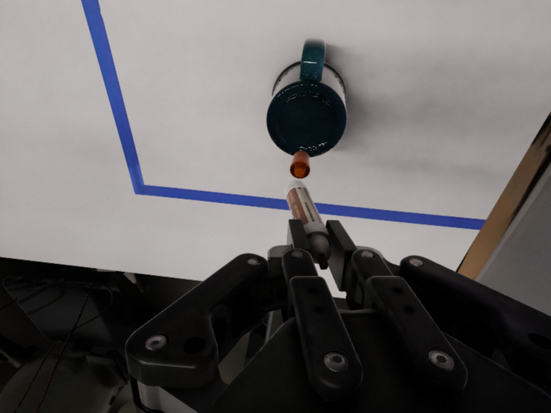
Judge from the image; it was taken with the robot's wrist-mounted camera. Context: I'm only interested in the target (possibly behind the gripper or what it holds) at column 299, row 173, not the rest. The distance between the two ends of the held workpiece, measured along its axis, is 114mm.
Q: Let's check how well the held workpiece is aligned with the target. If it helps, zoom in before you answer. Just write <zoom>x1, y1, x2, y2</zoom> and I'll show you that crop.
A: <zoom>250, 160, 350, 260</zoom>
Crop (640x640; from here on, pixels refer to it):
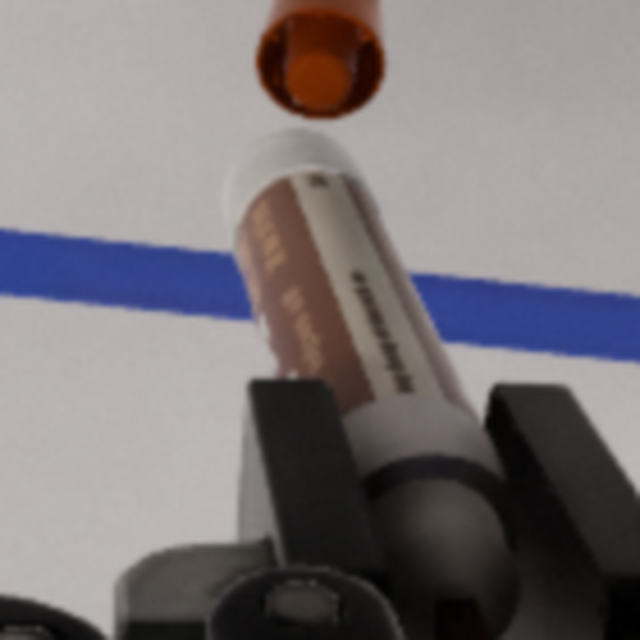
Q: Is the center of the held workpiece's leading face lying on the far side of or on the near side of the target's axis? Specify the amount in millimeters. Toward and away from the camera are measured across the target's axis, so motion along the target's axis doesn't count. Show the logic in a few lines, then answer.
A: Leading end at (292, 196), target at (318, 85)
Gap along the axis ≈ 26.7 mm
Pushed straight on, it lands at (304, 87)
Its miss has a component of 2.9 px to the far side
Scale that way ≈ 6.32 px/mm
Offset = 2.9 / 6.32 = 0.5 mm
=> 0.5 mm to the far side
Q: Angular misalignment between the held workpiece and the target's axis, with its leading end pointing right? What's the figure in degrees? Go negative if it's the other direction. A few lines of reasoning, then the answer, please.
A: Leading end at (292, 196)
50 mm back along its center line: (350, 349)
If it were straight, that would be at (263, 462)
The difference has a component of 74.1 px right
At about 9.67 px/mm, that's 74.1 / 9.67 = 7.7 mm
Its rear end leans asin(7.7 / 50) = 9° that way, so its leading end points left
=> -9
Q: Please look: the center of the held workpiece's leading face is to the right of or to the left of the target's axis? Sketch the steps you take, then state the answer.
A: Leading end at (292, 196), target at (318, 85)
Gap along the axis ≈ 26.7 mm
Pushed straight on, it lands at (304, 87)
Its miss has a component of 13.2 px left
Scale that way ≈ 7.34 px/mm
Offset = 13.2 / 7.34 = 1.8 mm
=> Left
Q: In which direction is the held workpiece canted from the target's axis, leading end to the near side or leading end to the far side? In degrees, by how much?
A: 17° to the far side
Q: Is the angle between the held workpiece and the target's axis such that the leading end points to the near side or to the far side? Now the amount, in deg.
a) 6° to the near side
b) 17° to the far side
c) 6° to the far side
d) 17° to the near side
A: b
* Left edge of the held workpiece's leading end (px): (221, 193)
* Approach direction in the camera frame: [0.11, -0.60, 0.79]
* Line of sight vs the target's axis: 31°
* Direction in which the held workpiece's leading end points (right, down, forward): [-0.06, -0.36, 0.93]
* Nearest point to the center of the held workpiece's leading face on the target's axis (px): (307, 195)
